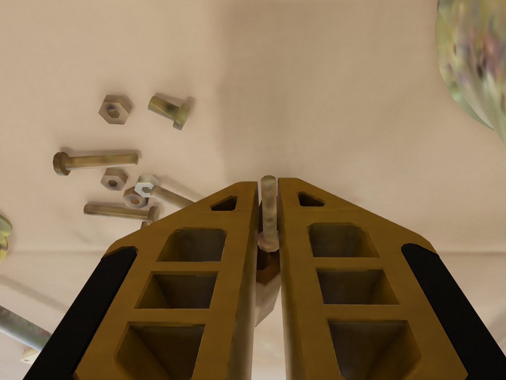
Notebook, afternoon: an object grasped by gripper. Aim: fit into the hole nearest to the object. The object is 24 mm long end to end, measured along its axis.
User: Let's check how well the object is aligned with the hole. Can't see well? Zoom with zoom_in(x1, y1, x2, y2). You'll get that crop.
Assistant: zoom_in(180, 150, 330, 300)
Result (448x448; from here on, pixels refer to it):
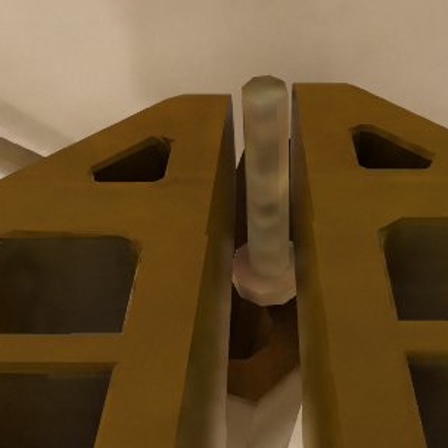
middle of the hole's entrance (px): (232, 323)
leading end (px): (269, 278)
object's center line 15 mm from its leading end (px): (266, 162)
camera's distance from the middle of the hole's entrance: 10.9 cm
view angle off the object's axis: 39.8°
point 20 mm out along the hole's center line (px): (258, 190)
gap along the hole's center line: 3 mm
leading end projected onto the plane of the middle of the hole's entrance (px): (265, 294)
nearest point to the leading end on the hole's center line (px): (235, 307)
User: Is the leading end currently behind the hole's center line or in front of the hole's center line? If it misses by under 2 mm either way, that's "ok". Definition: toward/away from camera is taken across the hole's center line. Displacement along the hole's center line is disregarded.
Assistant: behind
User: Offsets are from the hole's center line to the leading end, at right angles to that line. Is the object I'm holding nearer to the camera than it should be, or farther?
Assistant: It's farther than it should be.
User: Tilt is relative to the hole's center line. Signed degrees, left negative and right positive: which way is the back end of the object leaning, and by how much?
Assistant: -8.9°
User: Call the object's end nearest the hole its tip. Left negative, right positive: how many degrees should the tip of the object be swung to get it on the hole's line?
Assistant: -8.9°
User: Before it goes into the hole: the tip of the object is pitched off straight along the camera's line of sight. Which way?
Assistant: Toward the lens
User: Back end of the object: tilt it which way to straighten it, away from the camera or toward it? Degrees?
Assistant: Toward the camera, 4.6°
